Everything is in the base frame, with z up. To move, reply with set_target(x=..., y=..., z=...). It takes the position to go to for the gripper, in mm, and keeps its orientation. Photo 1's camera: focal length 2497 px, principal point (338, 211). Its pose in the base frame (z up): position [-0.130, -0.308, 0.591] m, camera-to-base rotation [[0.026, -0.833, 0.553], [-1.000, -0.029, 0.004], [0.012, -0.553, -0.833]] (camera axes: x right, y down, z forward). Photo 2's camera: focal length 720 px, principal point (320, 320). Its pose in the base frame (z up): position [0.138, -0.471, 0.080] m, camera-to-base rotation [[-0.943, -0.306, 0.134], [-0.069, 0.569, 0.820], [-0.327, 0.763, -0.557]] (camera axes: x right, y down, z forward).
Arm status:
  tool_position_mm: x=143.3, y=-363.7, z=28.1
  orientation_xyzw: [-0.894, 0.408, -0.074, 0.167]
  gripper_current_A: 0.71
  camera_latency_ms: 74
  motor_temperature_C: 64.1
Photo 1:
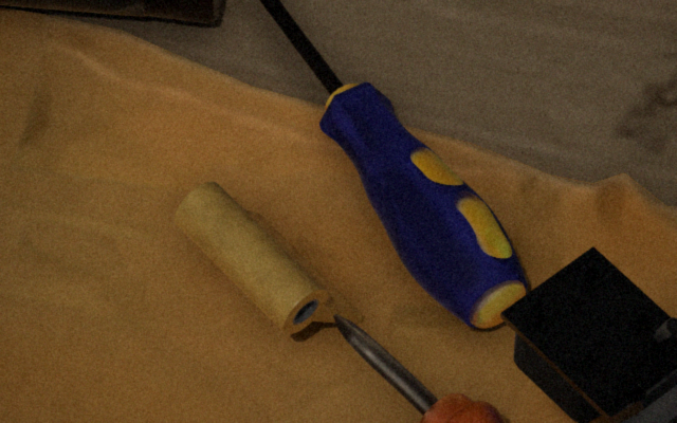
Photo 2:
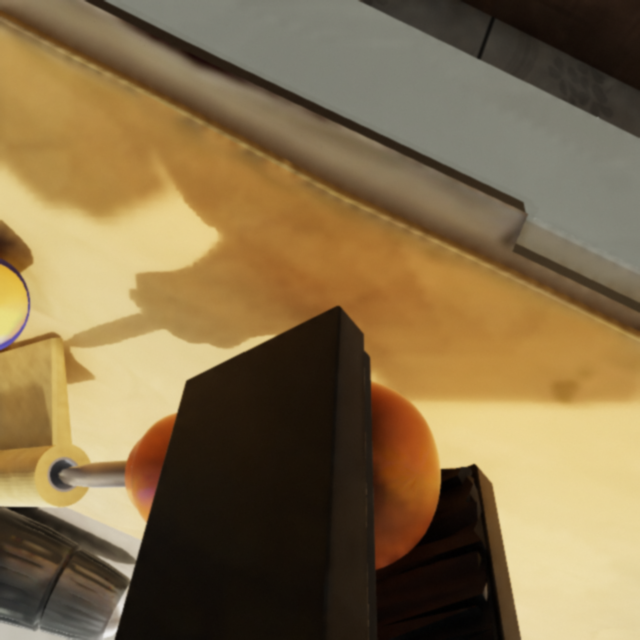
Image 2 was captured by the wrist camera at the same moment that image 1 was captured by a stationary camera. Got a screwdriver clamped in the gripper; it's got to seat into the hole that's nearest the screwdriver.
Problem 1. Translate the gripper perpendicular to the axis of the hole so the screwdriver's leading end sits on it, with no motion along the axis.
set_target(x=140.5, y=-360.7, z=25.5)

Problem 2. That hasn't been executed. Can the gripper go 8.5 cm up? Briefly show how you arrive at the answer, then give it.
Now at x=143.3, y=-363.7, z=28.1
Move by x=0.0, y=0.0, z=85.0
x: 143.3 + 0.0 = 143.3
y: -363.7 + 0.0 = -363.7
z: 28.1 + 85.0 = 113.1
=> set_target(x=143.3, y=-363.7, z=113.1)
